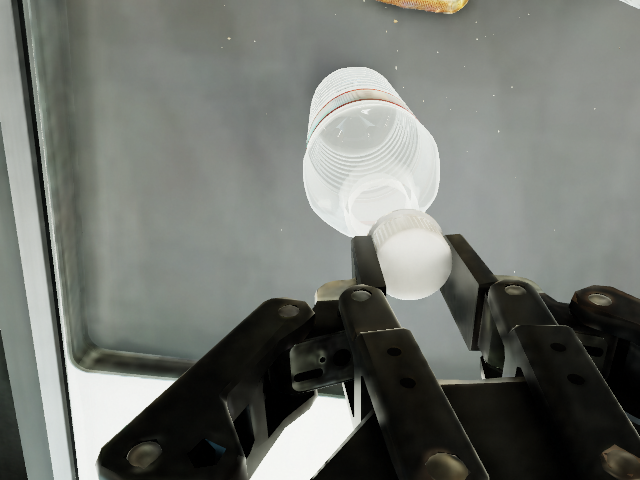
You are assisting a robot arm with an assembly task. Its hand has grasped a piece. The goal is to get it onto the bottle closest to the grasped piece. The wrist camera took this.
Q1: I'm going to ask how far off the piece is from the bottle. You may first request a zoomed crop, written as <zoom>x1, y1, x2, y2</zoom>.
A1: <zoom>310, 170, 490, 350</zoom>
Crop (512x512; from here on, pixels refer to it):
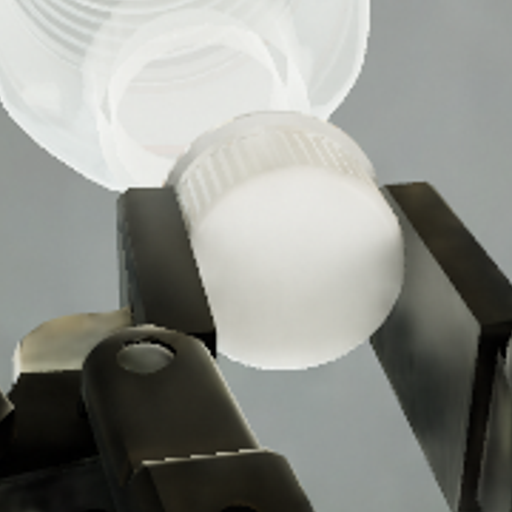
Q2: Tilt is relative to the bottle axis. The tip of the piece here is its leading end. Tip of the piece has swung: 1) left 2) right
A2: 1
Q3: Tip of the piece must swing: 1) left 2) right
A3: 2
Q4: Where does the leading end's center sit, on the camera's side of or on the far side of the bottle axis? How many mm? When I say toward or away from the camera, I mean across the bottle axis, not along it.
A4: far side, 9 mm
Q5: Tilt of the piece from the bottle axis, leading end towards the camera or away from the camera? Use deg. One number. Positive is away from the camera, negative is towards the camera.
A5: 1.0
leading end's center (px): (266, 214)
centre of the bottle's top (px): (201, 126)
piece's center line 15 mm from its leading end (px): (291, 270)
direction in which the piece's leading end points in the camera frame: [-0.04, -0.40, 0.91]
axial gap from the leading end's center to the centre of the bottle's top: 9 mm
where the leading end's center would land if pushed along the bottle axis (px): (256, 181)
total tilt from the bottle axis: 3.8°
